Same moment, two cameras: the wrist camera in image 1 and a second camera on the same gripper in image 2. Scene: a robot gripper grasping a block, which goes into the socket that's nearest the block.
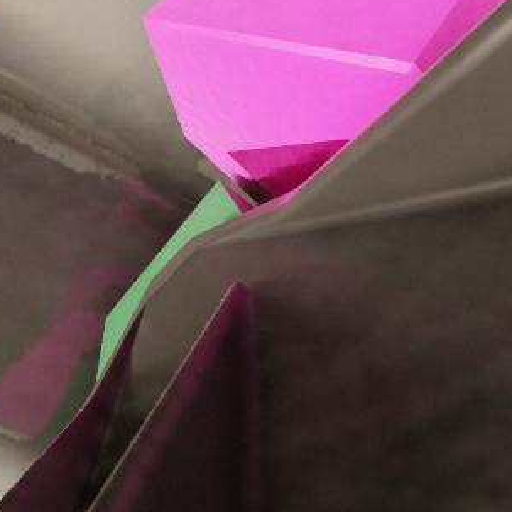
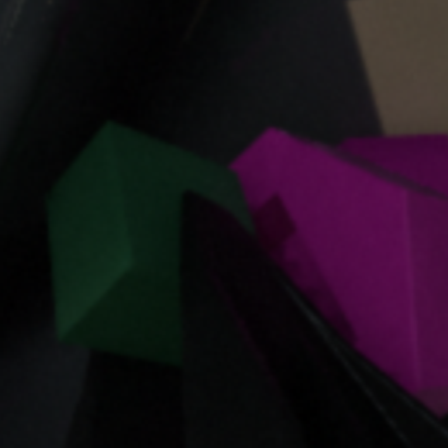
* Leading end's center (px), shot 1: [293, 249]
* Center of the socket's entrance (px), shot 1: [329, 204]
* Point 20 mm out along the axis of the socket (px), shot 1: [252, 317]
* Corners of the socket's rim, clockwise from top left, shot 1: [225, 151], [348, 138], [492, 288], [319, 240]
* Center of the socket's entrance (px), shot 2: [274, 296]
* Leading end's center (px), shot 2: [221, 268]
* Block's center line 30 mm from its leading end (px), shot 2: [109, 233]
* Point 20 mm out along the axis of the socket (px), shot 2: [216, 293]
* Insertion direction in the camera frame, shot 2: [0.62, 0.18, 0.76]
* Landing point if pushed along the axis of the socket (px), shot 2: [239, 269]
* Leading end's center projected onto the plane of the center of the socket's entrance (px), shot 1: [314, 218]
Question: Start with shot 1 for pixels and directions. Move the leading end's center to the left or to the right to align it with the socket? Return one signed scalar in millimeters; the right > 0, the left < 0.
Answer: +0.8
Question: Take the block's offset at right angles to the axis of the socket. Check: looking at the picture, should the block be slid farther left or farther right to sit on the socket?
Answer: Farther right
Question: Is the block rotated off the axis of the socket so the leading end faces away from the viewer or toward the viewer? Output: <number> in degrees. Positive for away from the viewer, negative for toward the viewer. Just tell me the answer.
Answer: -15.3
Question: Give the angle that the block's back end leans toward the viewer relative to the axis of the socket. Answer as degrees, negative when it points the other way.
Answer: -15.3
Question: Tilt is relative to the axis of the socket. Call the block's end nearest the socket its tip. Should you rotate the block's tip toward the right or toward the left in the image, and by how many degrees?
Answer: Toward the left, 3.7°
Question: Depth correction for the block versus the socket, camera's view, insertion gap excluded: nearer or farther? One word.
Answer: nearer
